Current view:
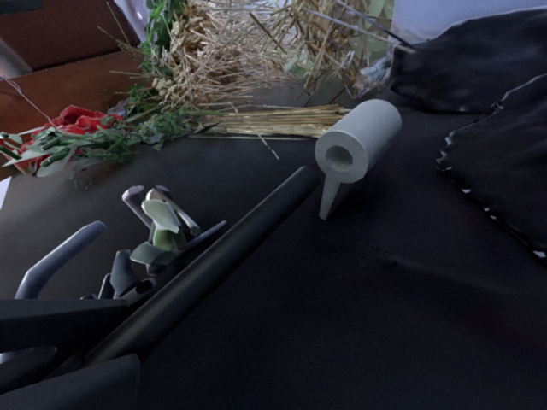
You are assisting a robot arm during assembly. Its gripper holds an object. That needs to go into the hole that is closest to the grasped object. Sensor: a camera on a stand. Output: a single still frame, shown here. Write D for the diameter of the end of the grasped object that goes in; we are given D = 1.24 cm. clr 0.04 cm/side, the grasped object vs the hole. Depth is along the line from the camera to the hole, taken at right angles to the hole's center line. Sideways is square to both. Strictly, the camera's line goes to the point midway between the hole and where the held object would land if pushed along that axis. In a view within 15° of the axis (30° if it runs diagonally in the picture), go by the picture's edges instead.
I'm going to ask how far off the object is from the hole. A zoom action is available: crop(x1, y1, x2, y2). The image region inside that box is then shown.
crop(200, 70, 390, 260)
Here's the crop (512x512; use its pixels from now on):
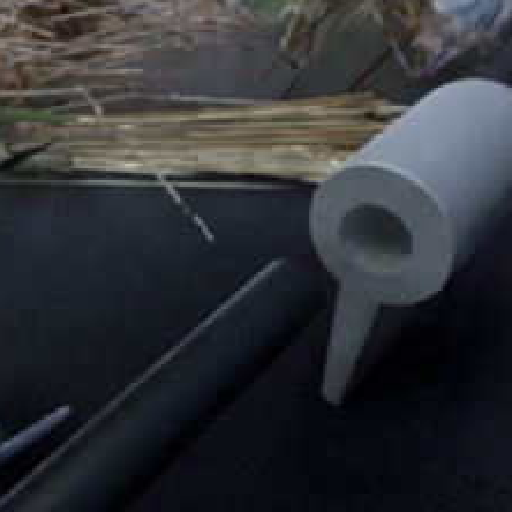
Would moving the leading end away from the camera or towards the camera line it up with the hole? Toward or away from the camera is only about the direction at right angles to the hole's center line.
towards
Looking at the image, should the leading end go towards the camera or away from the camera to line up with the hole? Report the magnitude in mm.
towards, 8.4 mm
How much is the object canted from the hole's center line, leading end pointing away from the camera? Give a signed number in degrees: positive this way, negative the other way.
0
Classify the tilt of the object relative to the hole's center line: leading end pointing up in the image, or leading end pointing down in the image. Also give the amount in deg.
0°
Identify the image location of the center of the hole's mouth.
(373,241)
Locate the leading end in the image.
(296,289)
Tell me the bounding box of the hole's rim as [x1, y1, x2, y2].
[338, 204, 412, 275]
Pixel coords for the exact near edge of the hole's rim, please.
(399,217)
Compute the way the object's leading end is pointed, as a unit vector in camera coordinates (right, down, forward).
[0.69, -0.62, 0.37]
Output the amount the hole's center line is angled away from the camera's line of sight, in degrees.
44°
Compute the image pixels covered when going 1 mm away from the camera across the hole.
4.8
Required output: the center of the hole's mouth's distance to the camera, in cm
8.4 cm
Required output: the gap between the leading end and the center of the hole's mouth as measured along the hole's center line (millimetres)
11.5 mm
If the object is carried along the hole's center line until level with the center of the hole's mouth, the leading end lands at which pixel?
(335,253)
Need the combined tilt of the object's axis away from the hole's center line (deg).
0°
